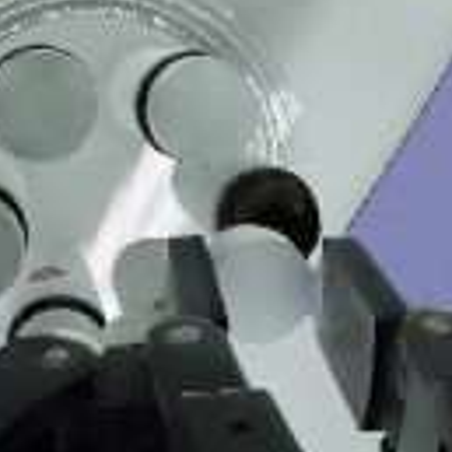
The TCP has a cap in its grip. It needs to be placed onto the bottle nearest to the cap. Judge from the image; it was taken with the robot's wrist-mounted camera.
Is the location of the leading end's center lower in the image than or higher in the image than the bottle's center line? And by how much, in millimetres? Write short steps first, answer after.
Leading end at (243, 274), bottle at (280, 229)
Gap along the axis ≈ 8.0 mm
Pushed straight on, it lands at (234, 265)
Its miss has a component of 33.8 px down in the image
Scale that way ≈ 4.61 px/mm
Offset = 33.8 / 4.61 = 7.3 mm
Answer: 7.3 mm lower
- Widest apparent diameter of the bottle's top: 87 px
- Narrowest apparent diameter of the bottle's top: 79 px
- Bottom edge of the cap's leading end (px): (242, 323)
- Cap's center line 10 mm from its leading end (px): (256, 288)
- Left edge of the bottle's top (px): (238, 231)
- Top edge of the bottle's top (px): (281, 186)
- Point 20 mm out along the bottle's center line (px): (310, 250)
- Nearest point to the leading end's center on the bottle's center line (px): (292, 237)
